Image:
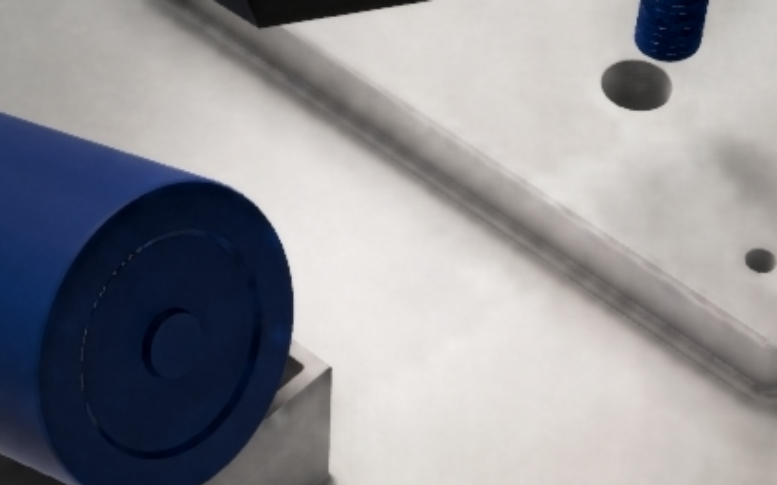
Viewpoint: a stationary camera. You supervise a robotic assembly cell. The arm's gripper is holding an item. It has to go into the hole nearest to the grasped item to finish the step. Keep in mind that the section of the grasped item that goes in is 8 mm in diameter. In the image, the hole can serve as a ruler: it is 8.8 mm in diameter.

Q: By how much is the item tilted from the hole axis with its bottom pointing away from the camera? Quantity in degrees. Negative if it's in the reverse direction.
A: 0
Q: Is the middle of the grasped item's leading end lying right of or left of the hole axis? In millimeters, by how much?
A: 2.8 mm right
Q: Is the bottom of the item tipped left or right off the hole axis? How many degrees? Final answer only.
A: 0°
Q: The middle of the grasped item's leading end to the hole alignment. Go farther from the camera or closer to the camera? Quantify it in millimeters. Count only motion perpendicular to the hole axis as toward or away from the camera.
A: 2.5 mm farther
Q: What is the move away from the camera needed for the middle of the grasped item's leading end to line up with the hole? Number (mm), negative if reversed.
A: 2.5
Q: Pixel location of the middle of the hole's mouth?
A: (637, 84)
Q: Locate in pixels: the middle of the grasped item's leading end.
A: (667, 40)
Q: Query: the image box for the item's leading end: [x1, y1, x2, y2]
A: [634, 18, 700, 63]
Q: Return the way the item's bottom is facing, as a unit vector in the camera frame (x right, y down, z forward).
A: [-0.09, 0.63, 0.77]
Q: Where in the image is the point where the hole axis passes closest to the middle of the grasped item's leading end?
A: (647, 23)
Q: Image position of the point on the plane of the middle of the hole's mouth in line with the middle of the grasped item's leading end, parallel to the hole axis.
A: (656, 102)
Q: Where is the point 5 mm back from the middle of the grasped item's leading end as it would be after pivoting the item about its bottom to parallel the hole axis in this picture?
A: (672, 10)
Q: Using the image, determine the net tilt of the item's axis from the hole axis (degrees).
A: 0
